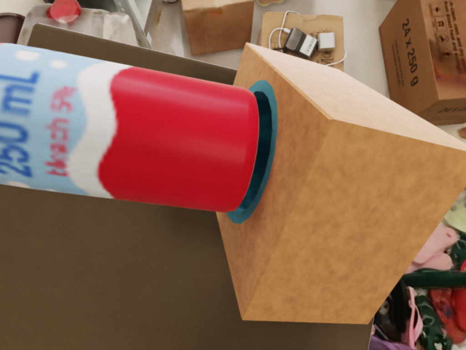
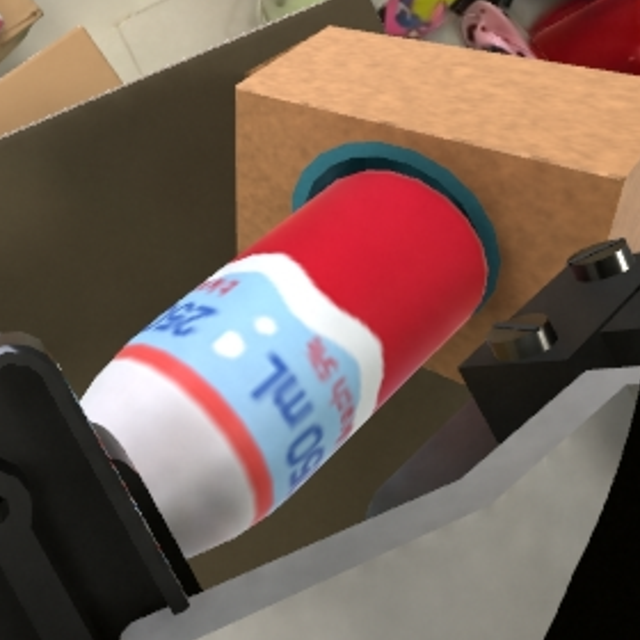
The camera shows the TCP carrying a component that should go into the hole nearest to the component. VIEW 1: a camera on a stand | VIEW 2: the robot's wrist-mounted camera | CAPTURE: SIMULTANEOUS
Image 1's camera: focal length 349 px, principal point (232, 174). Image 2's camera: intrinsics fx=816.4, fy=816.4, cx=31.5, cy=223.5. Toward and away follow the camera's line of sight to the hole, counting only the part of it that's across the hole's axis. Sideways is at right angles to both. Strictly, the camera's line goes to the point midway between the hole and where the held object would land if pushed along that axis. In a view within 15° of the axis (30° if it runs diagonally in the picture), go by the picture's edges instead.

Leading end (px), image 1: (244, 152)
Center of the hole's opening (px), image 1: (245, 152)
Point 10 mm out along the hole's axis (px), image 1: (220, 147)
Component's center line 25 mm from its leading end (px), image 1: (176, 142)
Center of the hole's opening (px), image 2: (386, 238)
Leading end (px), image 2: (403, 243)
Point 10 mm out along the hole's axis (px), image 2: (367, 257)
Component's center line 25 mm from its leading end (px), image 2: (344, 295)
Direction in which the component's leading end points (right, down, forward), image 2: [0.76, -0.49, 0.42]
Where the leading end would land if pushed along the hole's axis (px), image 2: (408, 239)
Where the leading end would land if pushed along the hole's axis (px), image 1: (250, 153)

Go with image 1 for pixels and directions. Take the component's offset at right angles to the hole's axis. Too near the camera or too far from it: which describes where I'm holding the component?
Too near the camera.

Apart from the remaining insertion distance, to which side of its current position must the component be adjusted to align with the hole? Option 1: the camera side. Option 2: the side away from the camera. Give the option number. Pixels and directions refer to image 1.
2

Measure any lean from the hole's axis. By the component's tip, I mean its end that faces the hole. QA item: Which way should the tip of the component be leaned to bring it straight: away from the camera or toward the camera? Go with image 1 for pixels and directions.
The tip should be leaned 7° away from the camera.

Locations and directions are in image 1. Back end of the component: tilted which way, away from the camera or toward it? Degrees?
Away from the camera, 7°
